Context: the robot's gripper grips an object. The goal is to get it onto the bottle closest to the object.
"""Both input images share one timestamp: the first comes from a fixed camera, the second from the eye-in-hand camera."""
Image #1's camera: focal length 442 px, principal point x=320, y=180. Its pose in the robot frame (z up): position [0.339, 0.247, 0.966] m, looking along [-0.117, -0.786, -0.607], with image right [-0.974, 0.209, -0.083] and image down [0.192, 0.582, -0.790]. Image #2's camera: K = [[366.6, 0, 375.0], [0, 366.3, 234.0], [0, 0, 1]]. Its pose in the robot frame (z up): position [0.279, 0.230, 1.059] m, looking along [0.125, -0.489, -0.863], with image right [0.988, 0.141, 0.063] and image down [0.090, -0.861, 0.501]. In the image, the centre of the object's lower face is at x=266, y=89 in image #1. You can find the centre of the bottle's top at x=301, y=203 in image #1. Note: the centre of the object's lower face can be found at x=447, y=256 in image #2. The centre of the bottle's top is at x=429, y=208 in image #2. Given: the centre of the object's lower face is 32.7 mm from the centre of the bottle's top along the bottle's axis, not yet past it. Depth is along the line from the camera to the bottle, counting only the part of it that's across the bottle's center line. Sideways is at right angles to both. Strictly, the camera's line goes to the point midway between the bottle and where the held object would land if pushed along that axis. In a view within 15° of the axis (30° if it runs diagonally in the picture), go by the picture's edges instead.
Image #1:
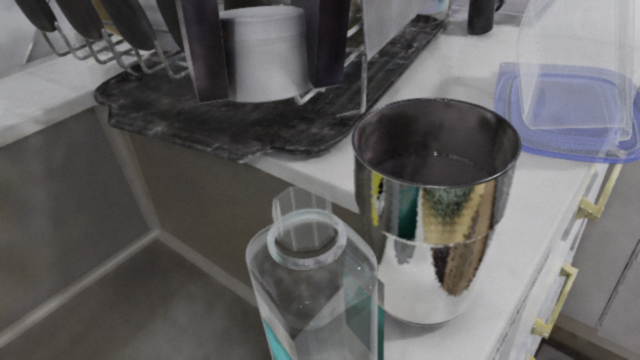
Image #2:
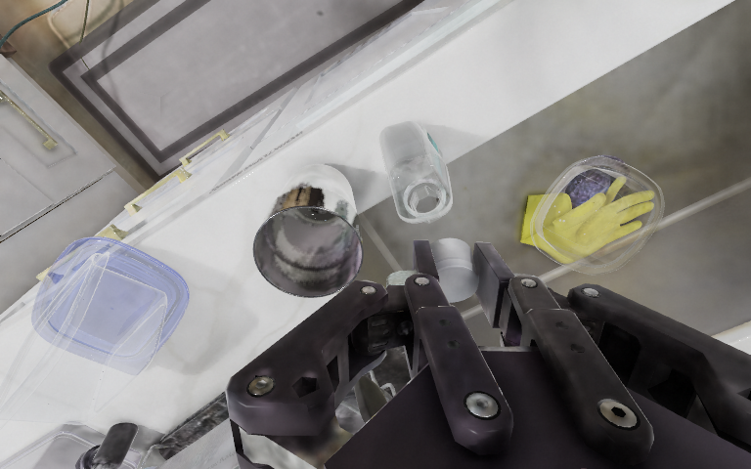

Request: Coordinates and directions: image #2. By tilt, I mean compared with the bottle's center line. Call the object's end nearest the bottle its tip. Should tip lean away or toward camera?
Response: away
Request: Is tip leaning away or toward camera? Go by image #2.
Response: toward
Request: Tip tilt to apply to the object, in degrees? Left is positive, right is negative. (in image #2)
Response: +8°
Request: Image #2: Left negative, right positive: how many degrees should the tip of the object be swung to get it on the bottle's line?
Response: -8°
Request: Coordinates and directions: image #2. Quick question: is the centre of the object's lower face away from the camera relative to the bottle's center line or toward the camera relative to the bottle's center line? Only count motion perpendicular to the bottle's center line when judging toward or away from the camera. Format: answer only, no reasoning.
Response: Away
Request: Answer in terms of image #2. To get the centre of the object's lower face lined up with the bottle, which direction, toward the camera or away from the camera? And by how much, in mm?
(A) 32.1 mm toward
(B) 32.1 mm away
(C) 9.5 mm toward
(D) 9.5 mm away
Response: C
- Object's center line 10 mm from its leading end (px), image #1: x=261, y=49
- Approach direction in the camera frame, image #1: [0.08, 0.79, 0.61]
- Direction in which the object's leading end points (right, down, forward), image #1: [0.06, 0.89, 0.46]
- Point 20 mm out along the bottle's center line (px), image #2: x=436, y=226
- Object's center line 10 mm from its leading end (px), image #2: x=449, y=271
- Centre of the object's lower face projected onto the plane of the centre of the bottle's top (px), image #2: x=433, y=223
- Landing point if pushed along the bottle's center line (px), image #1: x=283, y=188
